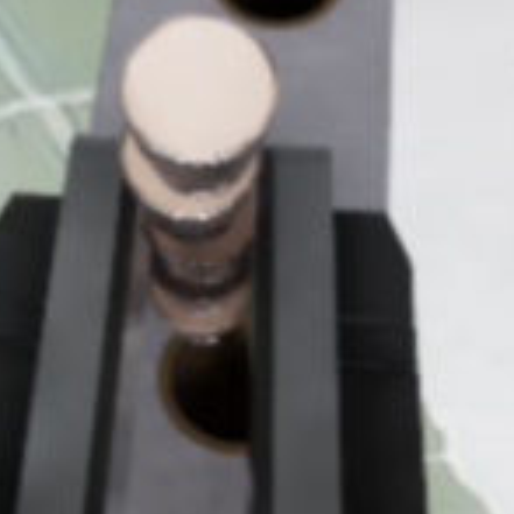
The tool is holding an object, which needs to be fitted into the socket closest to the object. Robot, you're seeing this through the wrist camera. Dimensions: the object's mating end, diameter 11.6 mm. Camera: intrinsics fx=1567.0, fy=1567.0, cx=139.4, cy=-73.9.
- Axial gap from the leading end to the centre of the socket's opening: 8.6 mm
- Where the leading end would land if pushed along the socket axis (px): [203, 346]
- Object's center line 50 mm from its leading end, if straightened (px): [194, 39]
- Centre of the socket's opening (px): [239, 376]
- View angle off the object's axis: 12°
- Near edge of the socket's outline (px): [241, 443]
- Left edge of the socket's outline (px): [169, 376]
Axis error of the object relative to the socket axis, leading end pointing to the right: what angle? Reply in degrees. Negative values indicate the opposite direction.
0
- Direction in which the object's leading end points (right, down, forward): [0.05, 0.43, 0.90]
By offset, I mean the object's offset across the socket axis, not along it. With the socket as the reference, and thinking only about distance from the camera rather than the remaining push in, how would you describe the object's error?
Further from the camera than the target
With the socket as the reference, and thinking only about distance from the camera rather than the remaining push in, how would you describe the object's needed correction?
Closer to the camera
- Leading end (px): [202, 310]
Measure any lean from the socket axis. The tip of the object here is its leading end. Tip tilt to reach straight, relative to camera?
18° toward the camera.
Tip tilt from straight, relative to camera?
18° away from the camera.
